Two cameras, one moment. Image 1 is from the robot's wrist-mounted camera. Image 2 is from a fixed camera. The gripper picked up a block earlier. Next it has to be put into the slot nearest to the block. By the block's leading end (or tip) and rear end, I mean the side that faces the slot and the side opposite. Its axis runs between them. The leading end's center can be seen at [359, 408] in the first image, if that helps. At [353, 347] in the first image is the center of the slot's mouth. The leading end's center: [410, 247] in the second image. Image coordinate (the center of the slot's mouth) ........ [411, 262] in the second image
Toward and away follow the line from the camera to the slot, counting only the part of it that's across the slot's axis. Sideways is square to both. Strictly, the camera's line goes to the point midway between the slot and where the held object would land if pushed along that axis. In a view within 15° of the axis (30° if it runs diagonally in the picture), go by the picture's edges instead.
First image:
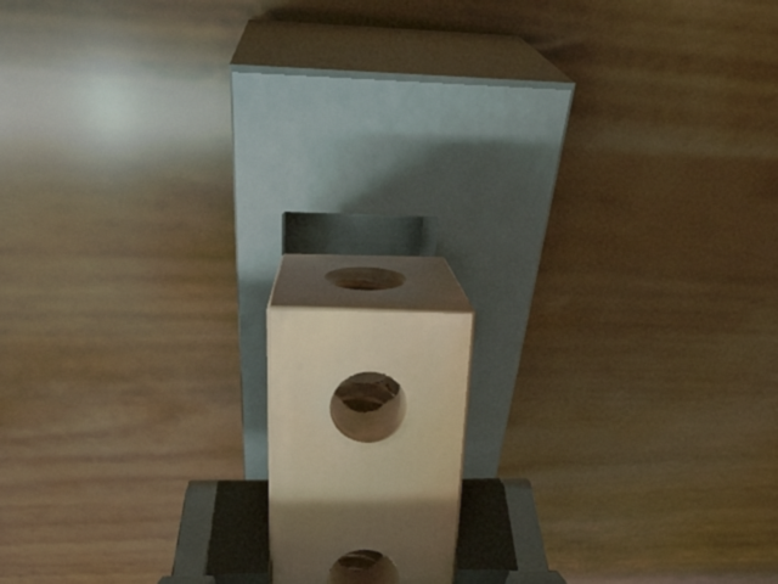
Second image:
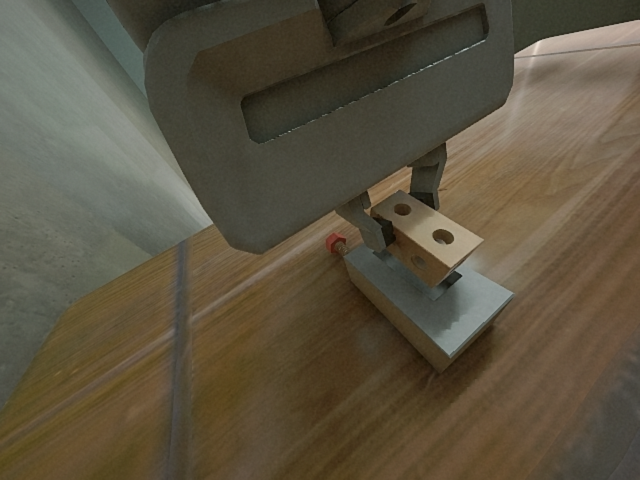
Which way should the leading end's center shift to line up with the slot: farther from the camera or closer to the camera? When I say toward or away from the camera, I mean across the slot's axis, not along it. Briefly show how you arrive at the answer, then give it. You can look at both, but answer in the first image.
The first image: leading end at [359, 408], slot at [353, 347]
The second image: leading end at [410, 247], slot at [411, 262]
Let g be the gap along the axis, d the offset away from the first image's camera, and s the offset to the right in the first image
s ≈ 0.2 mm
In the first image it looks 11.7 mm out along the axis: 0.57 g + 0.82 d = 11.7
In the second image it looks -1.7 mm across the axis (right is positive): -0.85 d - 0.52 s = -1.7
Solving: g = 17.8 mm, d = 1.9 mm
Answer: closer
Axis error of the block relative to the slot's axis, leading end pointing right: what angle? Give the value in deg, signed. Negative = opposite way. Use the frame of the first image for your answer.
0
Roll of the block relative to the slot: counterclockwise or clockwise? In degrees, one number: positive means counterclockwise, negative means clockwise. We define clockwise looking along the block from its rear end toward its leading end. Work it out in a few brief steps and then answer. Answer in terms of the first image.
Across its leading end, its midline runs from [281, 408] to [435, 408]
Matched to the slot, that would run from [281, 407] to [435, 409]
So it's rolled about 1° counterclockwise
Answer: 1
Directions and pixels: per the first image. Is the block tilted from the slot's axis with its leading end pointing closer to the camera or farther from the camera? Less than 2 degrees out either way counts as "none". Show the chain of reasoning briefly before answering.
Leading end at [359, 408]
30 mm back along its center line: [366, 497]
If it were straight, that would be at [369, 531]
The difference has a component of 30.6 px closer to the camera
At about 4.57 px/mm, that's 30.6 / 4.57 = 6.7 mm
Its rear end leans asin(6.7 / 30) = 13° that way, so its leading end points farther from the camera
Answer: farther
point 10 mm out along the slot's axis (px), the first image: [355, 376]
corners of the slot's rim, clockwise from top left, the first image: [281, 211], [439, 216], [411, 456], [281, 457]
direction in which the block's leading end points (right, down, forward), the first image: [-0.07, -0.30, 0.95]
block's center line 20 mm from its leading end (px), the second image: [417, 231]
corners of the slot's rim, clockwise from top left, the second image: [371, 252], [396, 235], [463, 275], [433, 301]
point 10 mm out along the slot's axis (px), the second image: [412, 255]
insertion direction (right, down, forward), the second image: [0.29, 0.68, 0.67]
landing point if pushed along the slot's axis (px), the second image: [409, 261]
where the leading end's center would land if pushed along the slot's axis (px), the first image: [355, 355]
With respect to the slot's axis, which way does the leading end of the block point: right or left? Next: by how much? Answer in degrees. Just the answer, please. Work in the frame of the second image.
11 degrees left
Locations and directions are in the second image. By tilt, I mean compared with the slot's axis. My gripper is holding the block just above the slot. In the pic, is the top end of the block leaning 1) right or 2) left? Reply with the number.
1
